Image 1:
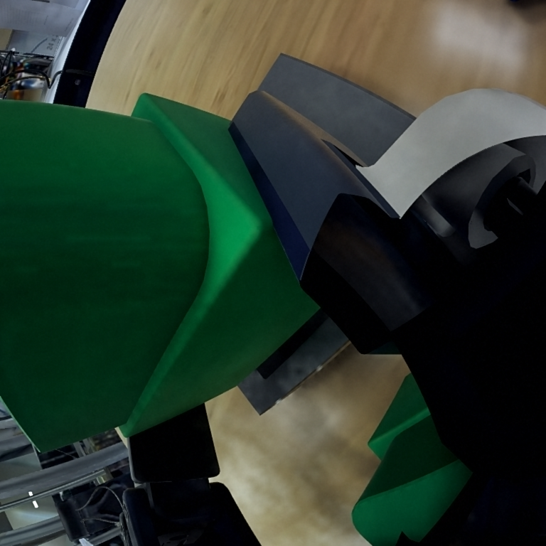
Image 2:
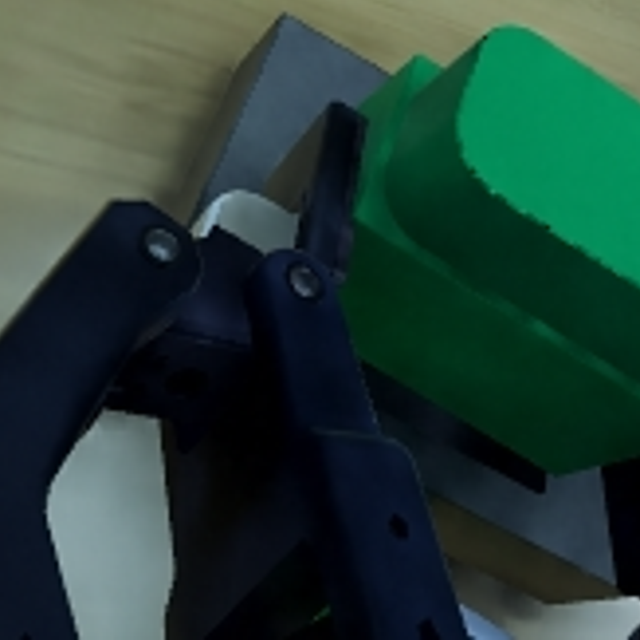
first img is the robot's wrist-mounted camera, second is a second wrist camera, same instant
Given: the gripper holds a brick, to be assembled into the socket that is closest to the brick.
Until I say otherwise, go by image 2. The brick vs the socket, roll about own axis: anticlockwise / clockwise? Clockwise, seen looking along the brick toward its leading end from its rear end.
Clockwise

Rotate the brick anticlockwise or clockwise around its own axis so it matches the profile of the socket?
Anticlockwise

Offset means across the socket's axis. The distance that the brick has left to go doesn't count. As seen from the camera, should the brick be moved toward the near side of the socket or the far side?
far

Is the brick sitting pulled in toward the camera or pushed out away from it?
Pulled in toward the camera, 1 mm.

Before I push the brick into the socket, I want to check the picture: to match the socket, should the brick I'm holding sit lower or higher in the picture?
lower

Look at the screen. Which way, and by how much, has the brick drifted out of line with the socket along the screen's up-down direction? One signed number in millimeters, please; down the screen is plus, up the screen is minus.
-2 mm
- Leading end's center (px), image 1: [257, 283]
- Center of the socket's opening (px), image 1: [286, 275]
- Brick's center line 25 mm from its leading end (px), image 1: [173, 300]
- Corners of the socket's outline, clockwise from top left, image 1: [312, 143], [411, 223], [265, 380], [210, 306]
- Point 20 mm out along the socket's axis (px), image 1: [235, 284]
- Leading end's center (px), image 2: [433, 302]
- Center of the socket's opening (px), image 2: [415, 325]
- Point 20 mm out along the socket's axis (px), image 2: [472, 296]
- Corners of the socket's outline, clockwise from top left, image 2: [295, 165], [569, 318], [544, 496], [231, 332]
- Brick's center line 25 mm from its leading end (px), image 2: [511, 260]
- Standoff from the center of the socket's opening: 10 mm
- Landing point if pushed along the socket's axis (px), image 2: [406, 316]
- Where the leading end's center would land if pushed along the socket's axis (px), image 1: [281, 279]

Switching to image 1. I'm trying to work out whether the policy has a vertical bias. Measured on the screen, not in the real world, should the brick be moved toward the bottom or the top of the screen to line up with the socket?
Top

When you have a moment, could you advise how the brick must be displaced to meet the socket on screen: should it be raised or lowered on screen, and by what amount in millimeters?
Raised, 1 mm
